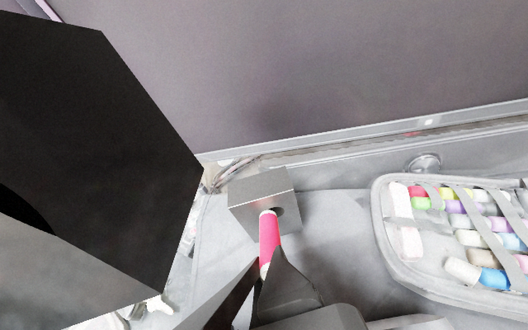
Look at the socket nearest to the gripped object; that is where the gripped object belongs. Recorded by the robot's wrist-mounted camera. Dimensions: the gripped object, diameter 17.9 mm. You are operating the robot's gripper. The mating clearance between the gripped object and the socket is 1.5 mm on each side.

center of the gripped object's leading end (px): x=268, y=216
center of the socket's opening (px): x=274, y=212
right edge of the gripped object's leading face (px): x=276, y=215
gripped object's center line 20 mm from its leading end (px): x=269, y=232
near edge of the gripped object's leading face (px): x=266, y=209
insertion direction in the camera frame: [-0.15, -0.67, 0.73]
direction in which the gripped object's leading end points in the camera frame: [-0.03, -0.45, 0.89]
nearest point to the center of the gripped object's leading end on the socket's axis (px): x=275, y=217
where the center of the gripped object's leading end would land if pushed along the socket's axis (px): x=267, y=211
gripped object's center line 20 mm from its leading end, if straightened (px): x=271, y=236
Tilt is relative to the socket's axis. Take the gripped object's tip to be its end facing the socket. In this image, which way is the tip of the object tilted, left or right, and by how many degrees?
Right, 4 degrees
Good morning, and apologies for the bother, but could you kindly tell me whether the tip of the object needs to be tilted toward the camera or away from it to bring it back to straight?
Toward
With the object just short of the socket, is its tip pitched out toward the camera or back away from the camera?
Back away from the camera
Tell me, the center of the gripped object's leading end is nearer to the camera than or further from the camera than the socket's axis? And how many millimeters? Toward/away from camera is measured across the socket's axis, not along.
5 mm nearer
